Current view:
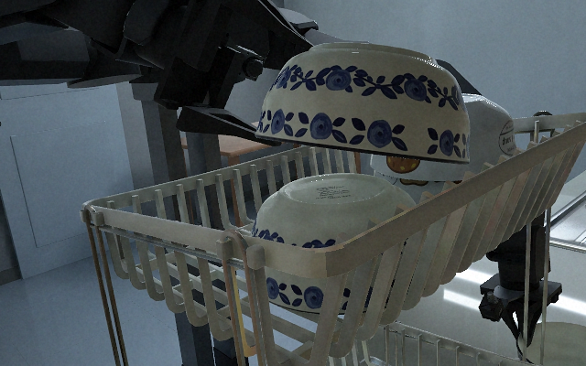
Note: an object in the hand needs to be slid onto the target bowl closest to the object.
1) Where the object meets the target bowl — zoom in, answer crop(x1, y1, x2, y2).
crop(220, 50, 510, 340)
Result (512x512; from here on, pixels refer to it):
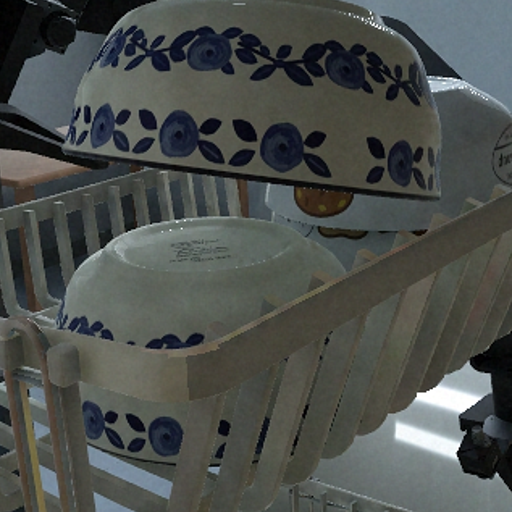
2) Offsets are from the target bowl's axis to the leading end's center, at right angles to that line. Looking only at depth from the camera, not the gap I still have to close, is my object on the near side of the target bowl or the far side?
It's on the near side.
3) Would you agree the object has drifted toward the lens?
Yes
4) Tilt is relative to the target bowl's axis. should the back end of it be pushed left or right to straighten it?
left
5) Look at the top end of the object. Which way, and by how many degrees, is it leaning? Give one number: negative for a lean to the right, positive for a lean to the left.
-11°
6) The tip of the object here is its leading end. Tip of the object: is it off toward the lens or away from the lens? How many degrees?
Toward the lens, 11°
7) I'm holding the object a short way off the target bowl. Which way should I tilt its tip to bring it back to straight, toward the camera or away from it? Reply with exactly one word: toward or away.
away
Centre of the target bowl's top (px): (202, 242)
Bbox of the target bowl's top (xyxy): [102, 215, 304, 274]
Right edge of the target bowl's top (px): (304, 236)
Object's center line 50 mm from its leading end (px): (262, 55)
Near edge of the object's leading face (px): (260, 182)
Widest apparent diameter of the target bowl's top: 203 px
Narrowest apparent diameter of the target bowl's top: 57 px
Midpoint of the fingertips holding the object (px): (139, 87)
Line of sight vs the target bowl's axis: 74°
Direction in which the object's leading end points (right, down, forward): [-0.12, 0.99, 0.10]
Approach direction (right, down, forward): [0.08, 0.96, 0.27]
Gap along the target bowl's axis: 33.0 mm
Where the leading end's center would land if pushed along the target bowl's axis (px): (249, 252)
